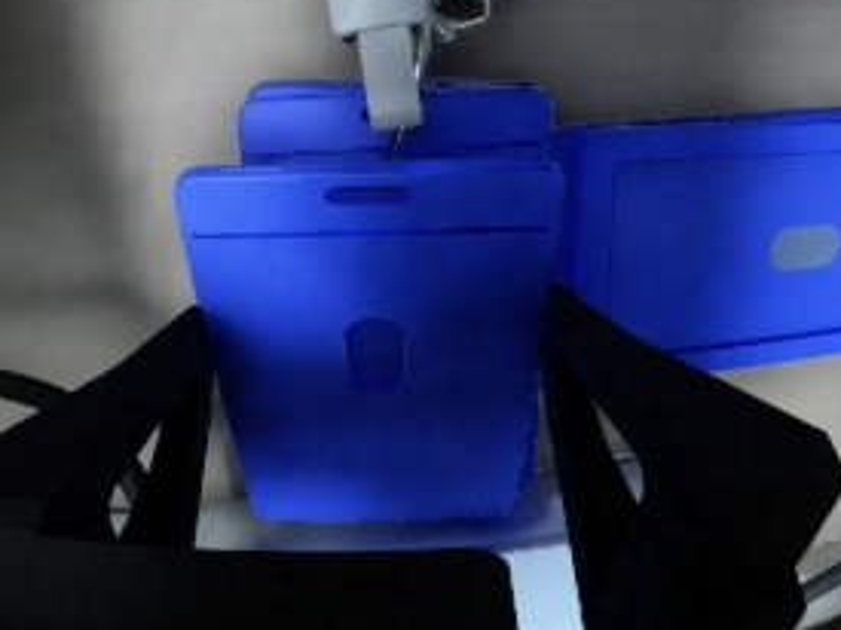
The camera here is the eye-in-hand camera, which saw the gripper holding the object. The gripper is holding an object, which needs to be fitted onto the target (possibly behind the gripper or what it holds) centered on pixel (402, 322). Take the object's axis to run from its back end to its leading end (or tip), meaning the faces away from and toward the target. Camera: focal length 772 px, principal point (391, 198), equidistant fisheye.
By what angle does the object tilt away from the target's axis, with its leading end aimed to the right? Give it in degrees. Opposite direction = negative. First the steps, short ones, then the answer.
Leading end at (376, 374)
10 mm back along its center line: (376, 409)
If it were straight, that would be at (377, 399)
The difference has a component of 1.0 px to the left
At about 4.83 px/mm, that's 1.0 / 4.83 = 0.2 mm
Its back end leans asin(0.2 / 10) = 1° that way, so its leading end points to the right
Final answer: 1
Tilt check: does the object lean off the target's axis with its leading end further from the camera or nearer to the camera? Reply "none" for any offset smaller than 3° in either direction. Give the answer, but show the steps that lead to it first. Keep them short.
If it were straight, the object would be seen about 32° from end-on
It's seen about 48° from end-on
Its back end leans 48 - 32 = 16° further from the camera, so its leading end points nearer to the camera
Final answer: Nearer
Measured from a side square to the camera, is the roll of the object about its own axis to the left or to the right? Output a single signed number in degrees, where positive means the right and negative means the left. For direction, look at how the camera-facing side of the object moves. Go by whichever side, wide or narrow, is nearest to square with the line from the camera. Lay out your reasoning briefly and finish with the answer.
Across its leading end, its midline runs from (220, 375) to (533, 369)
Square to the camera, that would run from (220, 371) to (533, 372)
So it's rolled about 2° to the left
Final answer: -2
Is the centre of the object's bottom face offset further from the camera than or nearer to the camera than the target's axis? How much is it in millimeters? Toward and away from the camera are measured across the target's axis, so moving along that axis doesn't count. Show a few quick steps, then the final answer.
Leading end at (376, 374), target at (402, 322)
Gap along the axis ≈ 19.0 mm
Pushed straight on, it lands at (376, 333)
Its miss has a component of 9.2 px further from the camera
Scale that way ≈ 3.68 px/mm
Offset = 9.2 / 3.68 = 2.5 mm
Final answer: Further, 2.5 mm
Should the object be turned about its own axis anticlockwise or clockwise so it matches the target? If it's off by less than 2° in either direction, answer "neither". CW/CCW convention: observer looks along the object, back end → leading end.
neither
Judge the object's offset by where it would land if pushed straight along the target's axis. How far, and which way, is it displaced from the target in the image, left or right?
6.4 mm left
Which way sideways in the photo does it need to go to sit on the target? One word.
right
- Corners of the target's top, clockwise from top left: (232, 100), (553, 86), (535, 490), (282, 502)
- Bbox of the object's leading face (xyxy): [173, 156, 564, 506]
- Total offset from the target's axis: 6.9 mm
